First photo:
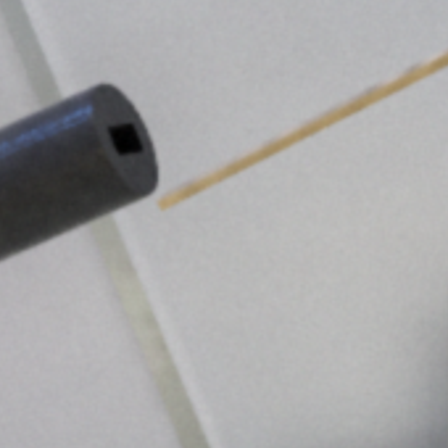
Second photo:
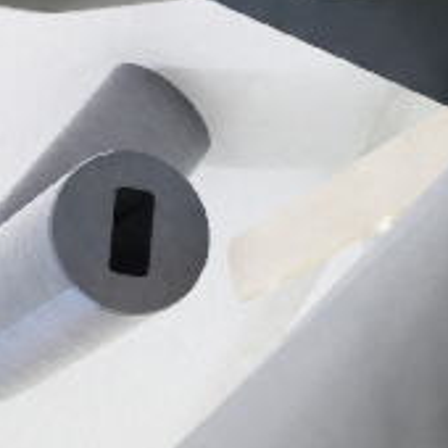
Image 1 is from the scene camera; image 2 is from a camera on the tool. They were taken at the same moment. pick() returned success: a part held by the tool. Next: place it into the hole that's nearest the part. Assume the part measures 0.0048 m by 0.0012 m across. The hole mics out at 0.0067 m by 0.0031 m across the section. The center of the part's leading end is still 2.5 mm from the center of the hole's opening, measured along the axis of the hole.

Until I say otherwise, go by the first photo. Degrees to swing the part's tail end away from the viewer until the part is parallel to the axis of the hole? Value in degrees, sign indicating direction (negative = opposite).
2

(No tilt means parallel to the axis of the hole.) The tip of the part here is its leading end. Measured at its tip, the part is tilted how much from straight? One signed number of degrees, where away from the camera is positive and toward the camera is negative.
+2°

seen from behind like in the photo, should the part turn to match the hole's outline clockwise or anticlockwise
clockwise

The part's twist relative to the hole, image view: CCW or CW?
CCW

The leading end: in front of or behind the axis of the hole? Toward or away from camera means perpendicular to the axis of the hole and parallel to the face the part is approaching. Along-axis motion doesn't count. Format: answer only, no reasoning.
In front

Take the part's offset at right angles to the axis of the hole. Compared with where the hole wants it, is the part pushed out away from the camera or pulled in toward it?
Pulled in

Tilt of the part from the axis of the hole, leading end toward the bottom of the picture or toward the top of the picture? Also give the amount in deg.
3° down

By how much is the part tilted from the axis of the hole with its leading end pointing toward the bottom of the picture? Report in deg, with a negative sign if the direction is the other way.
3

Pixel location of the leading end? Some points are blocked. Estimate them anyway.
(164, 201)

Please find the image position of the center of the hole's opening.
(125, 139)

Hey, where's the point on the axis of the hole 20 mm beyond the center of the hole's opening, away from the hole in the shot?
(292, 64)

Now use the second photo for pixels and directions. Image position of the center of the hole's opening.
(132, 231)

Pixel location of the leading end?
(237, 272)

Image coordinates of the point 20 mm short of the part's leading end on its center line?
(327, 219)

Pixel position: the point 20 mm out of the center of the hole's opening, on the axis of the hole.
(226, 167)

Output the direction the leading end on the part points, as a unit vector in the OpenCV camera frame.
[-0.35, 0.17, 0.92]

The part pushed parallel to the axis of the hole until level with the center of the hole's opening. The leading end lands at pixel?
(225, 279)

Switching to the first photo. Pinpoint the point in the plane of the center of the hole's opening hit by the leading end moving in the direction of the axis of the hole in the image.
(143, 210)

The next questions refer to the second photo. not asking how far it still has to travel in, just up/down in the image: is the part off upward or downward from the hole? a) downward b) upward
a

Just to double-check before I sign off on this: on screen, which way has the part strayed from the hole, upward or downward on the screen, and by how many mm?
Downward, 2.9 mm
